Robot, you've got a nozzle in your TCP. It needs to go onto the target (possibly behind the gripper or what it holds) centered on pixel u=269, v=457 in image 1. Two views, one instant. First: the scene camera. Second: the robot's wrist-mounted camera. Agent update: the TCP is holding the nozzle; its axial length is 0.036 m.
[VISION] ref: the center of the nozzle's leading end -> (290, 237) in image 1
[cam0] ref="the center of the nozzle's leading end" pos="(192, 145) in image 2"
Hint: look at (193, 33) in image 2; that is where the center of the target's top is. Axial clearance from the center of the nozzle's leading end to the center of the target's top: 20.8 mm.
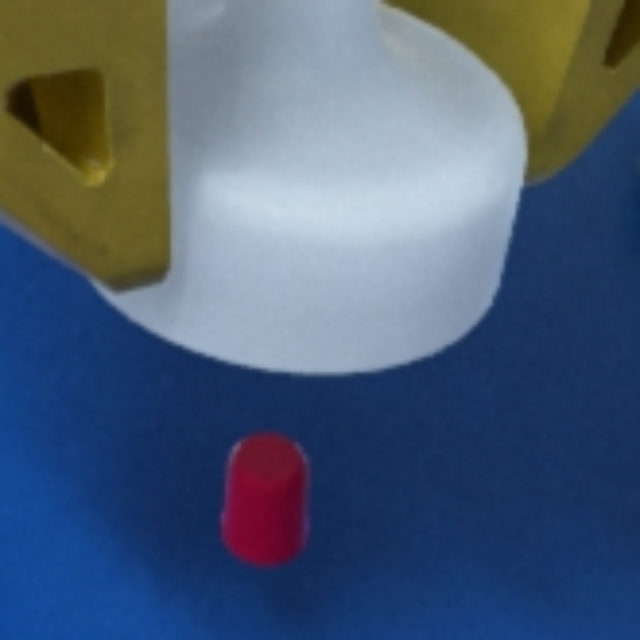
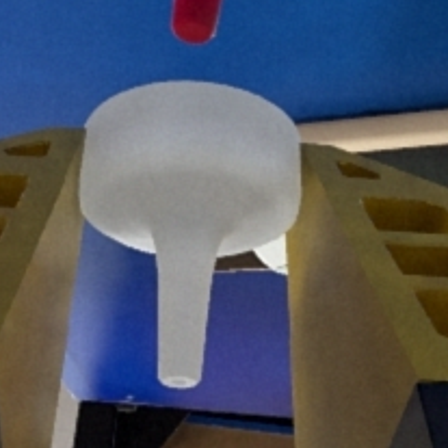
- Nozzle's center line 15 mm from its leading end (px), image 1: (304, 21)
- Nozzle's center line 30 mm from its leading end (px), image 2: (181, 337)
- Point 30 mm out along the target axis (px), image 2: (169, 204)
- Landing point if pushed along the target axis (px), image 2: (207, 28)
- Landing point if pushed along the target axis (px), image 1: (277, 434)

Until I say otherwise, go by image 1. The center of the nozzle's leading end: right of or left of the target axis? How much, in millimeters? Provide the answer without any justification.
Right, 0.6 mm

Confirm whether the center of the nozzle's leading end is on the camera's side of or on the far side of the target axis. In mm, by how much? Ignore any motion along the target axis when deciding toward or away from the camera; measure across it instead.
Far side, 2.9 mm

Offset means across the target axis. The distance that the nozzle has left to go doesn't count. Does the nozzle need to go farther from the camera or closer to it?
Closer to the camera, by 2.9 mm.

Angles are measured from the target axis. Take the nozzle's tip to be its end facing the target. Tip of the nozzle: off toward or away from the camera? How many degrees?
Toward, 6°

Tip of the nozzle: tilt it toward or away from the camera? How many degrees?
Away, 6°

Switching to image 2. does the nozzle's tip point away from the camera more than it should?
yes
